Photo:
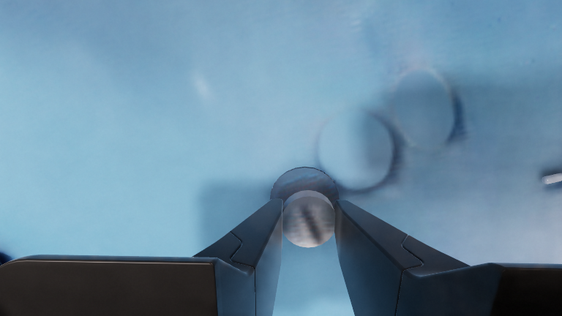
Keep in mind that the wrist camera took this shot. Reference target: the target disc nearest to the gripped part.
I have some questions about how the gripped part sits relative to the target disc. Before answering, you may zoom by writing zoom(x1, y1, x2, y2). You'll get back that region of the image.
zoom(250, 140, 390, 280)
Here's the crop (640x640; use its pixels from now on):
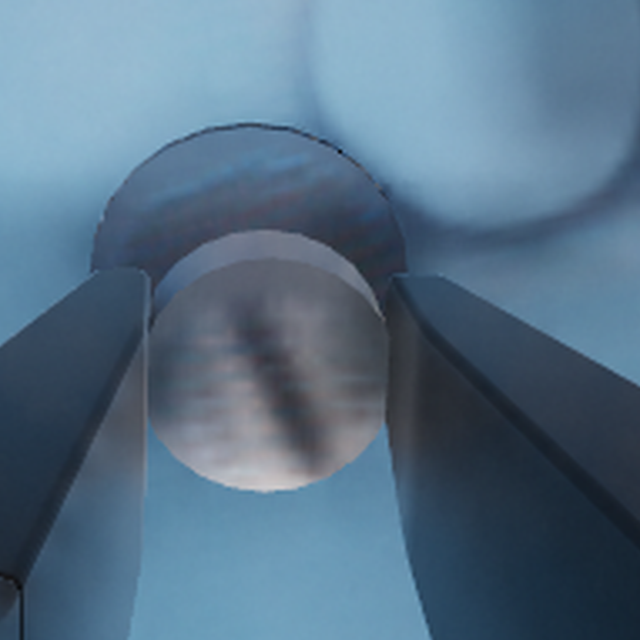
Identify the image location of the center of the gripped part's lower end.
(262, 344)
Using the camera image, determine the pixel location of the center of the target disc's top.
(248, 278)
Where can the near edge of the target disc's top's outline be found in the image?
(226, 128)
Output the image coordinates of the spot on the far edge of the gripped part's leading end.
(277, 452)
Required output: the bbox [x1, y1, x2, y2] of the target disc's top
[90, 129, 407, 418]
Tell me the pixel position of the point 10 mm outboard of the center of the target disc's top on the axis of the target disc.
(255, 324)
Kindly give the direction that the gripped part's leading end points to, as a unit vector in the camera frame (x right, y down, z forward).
[0.01, -0.26, 0.97]
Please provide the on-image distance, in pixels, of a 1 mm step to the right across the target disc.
10.6
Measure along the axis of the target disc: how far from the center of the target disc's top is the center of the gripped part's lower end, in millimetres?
17.4 mm
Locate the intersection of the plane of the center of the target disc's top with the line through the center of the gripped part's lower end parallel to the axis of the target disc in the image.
(249, 259)
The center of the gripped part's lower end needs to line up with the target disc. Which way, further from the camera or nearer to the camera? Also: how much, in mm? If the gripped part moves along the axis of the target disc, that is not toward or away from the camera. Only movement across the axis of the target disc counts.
Further, 1.8 mm
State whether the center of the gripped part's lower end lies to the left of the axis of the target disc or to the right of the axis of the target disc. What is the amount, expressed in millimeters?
Right, 0.3 mm
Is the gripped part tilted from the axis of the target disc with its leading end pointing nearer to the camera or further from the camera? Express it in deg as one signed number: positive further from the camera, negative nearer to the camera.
1
